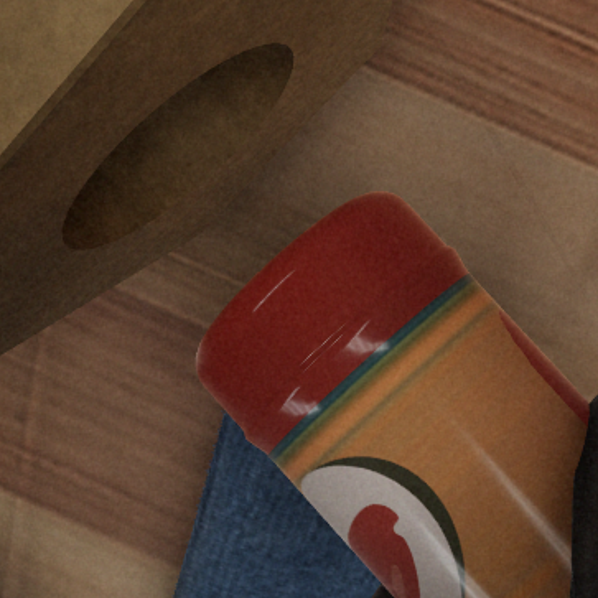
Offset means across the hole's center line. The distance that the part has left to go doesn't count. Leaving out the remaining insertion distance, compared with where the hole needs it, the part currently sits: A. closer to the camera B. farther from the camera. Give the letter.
B
